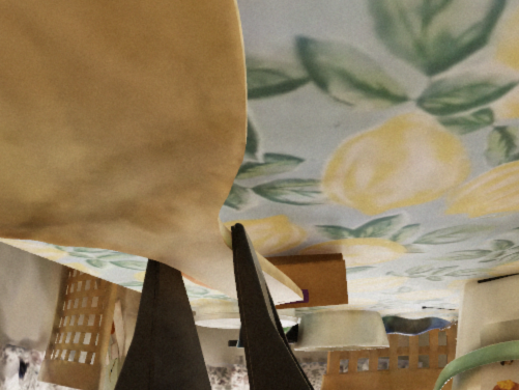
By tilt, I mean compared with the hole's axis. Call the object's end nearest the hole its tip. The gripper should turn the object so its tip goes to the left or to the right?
So the tip goes to the left.

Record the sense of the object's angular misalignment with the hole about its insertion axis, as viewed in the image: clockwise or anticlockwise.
anticlockwise

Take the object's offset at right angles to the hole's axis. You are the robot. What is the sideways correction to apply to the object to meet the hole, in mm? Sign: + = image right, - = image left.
-1.6 mm

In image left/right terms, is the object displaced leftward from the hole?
No

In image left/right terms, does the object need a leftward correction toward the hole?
Yes

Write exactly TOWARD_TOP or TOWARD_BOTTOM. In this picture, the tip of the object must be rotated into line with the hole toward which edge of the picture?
TOWARD_TOP

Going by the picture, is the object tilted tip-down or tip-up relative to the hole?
tip-down

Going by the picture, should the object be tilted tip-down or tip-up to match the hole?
tip-up
